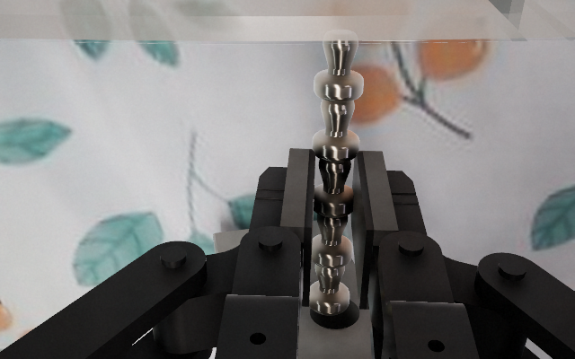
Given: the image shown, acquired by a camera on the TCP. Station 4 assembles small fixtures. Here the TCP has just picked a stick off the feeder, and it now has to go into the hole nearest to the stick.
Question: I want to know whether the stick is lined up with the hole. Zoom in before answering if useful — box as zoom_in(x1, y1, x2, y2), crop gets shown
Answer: zoom_in(230, 149, 440, 359)
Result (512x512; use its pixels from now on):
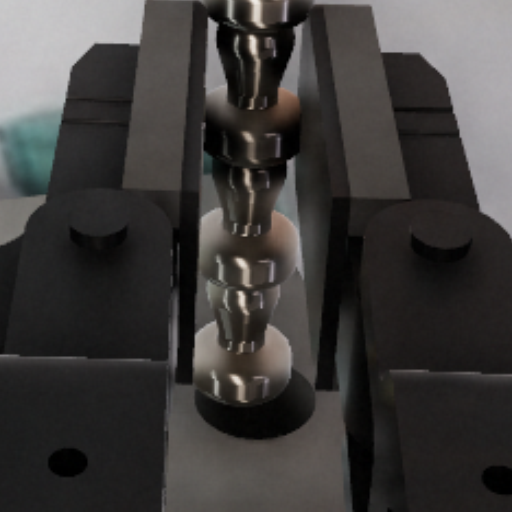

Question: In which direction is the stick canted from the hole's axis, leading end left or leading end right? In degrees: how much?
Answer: 2 deg left

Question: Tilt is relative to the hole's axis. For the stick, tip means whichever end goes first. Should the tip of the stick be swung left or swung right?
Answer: It should be swung right.

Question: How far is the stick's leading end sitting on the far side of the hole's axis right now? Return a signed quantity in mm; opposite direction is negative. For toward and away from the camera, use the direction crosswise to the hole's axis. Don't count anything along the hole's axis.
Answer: -1.6

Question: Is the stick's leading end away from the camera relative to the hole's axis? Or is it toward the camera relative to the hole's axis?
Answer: toward

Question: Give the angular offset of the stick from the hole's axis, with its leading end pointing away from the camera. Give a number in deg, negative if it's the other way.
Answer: -3

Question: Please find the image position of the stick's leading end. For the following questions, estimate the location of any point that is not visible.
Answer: [239, 380]

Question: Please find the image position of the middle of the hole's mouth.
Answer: [254, 397]

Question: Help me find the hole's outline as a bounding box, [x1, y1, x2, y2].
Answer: [194, 358, 315, 439]

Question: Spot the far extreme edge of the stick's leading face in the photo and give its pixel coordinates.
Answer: [239, 350]

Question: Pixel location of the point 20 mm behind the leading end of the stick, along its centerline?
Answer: [246, 236]

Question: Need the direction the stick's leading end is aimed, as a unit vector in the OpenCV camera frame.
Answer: [-0.01, 0.90, 0.44]

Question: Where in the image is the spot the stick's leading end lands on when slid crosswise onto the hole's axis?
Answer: [255, 372]

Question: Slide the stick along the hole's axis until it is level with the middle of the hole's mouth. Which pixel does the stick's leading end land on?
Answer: [238, 406]

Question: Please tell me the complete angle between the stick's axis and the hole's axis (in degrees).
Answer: 3
